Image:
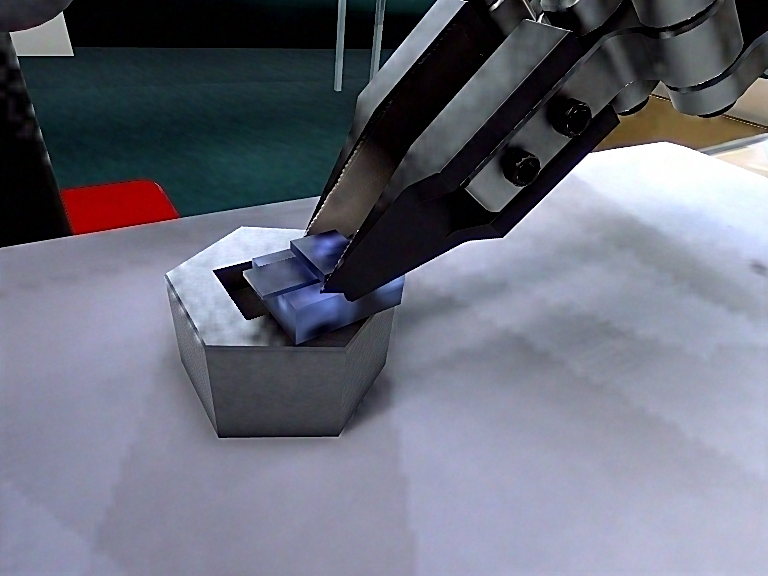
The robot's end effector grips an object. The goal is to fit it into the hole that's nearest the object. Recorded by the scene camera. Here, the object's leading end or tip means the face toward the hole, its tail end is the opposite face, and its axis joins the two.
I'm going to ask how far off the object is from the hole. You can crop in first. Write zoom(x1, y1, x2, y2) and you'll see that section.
zoom(170, 136, 610, 576)
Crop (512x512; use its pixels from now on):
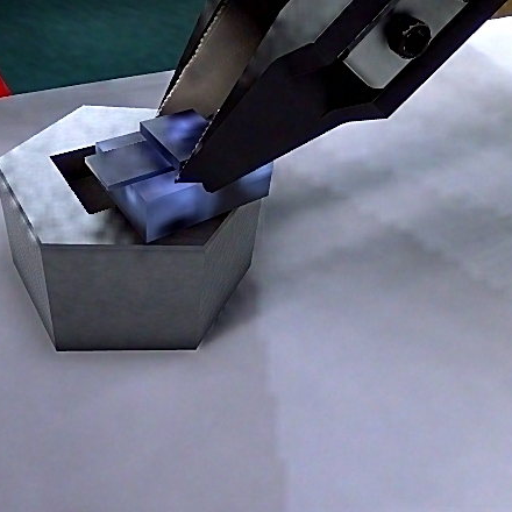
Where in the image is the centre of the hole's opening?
(134, 165)
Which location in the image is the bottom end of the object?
(184, 189)
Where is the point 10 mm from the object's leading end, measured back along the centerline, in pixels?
(186, 145)
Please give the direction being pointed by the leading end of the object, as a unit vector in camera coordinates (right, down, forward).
[-0.10, 0.80, 0.59]
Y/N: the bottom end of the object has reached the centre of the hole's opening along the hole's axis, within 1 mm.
yes
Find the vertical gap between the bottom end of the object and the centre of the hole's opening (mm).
0.4 mm
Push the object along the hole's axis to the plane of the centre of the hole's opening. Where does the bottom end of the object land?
(184, 190)
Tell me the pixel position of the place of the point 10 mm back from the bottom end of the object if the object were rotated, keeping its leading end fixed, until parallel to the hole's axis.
(186, 145)
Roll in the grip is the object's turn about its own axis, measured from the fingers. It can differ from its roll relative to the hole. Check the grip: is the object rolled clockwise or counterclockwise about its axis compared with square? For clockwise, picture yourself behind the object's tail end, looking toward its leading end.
counterclockwise
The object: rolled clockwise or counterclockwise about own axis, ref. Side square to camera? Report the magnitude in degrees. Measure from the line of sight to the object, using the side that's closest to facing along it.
counterclockwise, 32 degrees
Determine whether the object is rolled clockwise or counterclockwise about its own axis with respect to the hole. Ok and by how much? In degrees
counterclockwise, 1 degree
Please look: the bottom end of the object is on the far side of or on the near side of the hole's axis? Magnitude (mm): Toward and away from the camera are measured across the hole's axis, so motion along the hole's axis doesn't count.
near side, 7.9 mm
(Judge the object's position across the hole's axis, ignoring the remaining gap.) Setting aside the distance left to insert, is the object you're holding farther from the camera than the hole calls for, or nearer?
Nearer
